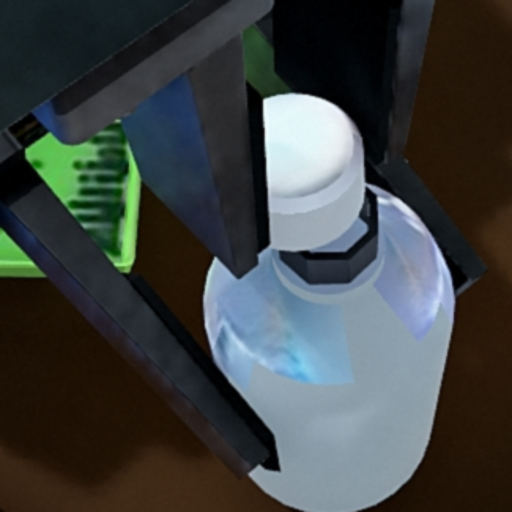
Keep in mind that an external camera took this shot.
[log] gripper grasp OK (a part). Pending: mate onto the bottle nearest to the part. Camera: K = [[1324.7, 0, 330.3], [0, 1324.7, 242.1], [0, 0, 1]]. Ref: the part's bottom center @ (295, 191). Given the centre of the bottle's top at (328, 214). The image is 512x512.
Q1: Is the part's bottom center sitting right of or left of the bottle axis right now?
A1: left
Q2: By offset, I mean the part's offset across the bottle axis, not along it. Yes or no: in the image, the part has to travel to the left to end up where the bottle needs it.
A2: No
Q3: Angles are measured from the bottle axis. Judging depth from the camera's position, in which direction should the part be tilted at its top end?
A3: Toward the camera's position
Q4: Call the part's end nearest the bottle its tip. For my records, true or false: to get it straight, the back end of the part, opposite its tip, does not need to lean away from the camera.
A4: True
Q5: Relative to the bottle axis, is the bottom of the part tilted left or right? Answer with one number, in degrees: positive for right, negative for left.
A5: 2
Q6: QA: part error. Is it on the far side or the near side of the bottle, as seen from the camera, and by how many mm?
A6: Far side, 3.0 mm
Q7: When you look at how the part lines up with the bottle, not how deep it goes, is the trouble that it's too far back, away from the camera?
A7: Yes
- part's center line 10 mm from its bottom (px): (291, 155)
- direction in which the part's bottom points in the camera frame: [0.04, 0.51, 0.86]
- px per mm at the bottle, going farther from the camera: 5.6
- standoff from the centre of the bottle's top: 2.6 mm
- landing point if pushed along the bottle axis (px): (295, 199)
